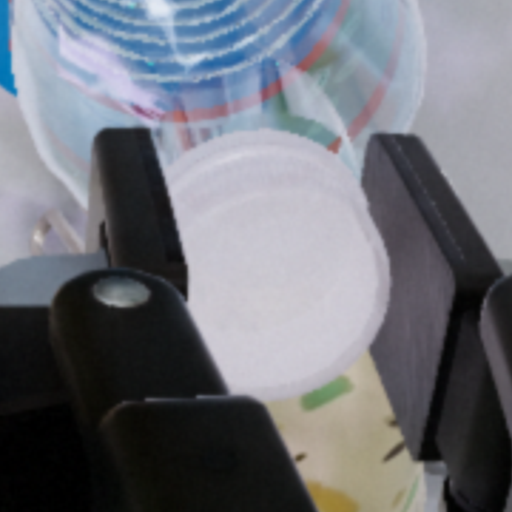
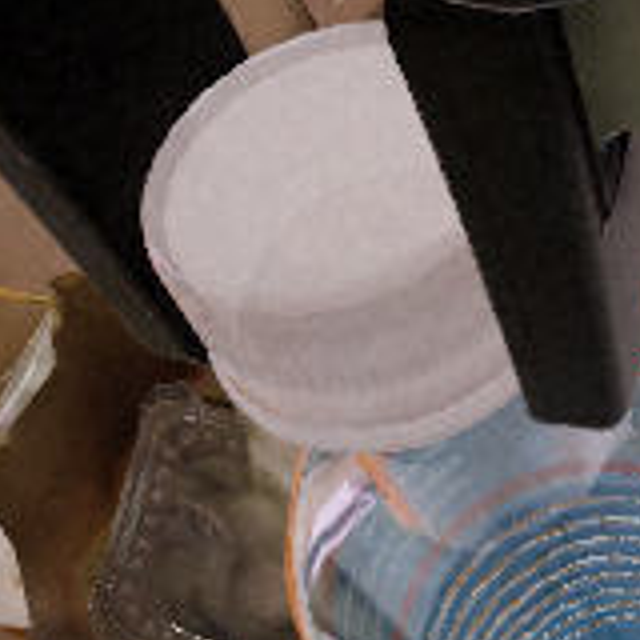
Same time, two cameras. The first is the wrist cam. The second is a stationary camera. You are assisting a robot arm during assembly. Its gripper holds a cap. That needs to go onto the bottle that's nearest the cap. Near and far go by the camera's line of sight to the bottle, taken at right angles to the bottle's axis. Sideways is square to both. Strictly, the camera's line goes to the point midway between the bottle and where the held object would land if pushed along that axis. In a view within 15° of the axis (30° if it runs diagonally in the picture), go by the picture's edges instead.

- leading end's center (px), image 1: (252, 242)
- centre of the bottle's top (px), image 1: (268, 204)
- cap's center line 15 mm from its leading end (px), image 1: (273, 301)
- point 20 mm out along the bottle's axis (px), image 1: (296, 289)
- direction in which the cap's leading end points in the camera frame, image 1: [0.04, -0.30, 0.95]
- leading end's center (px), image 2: (386, 286)
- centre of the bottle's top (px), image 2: (450, 324)
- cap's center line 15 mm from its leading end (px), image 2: (321, 144)
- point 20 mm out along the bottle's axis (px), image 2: (372, 159)
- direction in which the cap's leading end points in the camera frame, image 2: [0.46, 0.50, 0.74]
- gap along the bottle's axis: 6.9 mm
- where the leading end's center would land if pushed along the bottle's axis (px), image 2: (412, 335)
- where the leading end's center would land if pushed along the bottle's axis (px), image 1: (244, 214)
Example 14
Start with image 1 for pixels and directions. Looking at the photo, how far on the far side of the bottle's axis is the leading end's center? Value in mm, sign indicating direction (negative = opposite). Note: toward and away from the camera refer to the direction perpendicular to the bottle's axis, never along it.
0.3
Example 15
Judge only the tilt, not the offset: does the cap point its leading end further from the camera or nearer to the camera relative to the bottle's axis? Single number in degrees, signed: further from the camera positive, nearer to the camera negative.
4
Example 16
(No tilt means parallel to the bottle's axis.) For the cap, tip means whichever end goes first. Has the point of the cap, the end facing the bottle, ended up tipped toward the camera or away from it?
Away from it
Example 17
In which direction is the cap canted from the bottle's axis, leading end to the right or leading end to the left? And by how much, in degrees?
left, 2°
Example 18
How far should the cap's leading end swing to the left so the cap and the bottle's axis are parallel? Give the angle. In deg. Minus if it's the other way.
-2
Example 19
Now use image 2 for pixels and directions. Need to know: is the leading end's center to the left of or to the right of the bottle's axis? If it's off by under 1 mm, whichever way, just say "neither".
left
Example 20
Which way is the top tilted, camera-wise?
Away from the camera.
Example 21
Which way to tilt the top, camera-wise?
Toward the camera.
